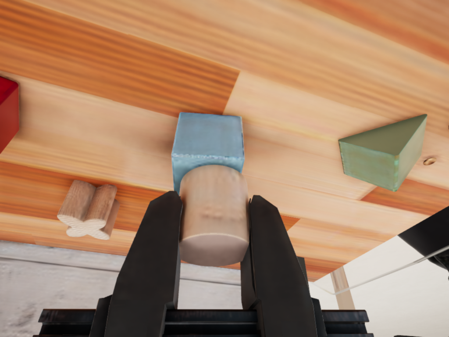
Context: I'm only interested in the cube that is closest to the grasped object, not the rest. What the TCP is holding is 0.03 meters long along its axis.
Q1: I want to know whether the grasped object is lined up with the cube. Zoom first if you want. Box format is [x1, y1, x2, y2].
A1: [130, 130, 280, 280]
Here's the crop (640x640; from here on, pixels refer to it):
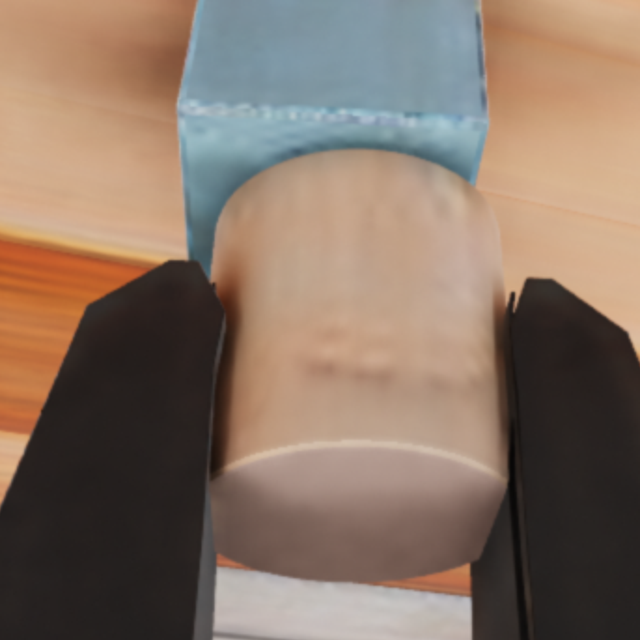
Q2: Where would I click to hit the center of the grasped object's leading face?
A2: [358, 238]
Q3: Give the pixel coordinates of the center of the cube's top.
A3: [326, 218]
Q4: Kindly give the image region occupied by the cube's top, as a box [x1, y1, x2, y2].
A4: [172, 103, 492, 310]
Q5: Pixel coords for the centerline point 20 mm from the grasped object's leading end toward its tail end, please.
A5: [356, 413]
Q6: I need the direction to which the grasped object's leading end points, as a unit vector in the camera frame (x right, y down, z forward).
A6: [-0.02, -0.76, 0.65]
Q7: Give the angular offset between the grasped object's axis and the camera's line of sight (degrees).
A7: 53
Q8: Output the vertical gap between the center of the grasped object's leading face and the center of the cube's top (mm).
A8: 0.5
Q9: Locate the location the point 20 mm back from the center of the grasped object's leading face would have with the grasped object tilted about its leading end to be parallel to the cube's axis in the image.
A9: [353, 411]
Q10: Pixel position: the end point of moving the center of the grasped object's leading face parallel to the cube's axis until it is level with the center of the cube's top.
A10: [358, 234]
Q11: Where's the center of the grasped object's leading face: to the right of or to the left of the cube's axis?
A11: right
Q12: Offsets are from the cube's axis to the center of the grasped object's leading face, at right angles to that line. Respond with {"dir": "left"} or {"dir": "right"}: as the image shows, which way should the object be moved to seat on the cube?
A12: {"dir": "left"}
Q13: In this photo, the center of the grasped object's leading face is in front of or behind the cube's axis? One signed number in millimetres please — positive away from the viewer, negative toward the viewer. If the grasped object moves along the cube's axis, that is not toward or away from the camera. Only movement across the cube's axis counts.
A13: 2.5
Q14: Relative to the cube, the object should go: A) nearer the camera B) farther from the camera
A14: A
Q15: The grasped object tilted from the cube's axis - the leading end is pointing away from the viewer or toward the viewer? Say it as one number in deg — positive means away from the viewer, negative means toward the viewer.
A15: -1
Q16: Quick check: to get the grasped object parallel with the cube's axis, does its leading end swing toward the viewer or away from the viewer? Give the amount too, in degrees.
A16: 1° away
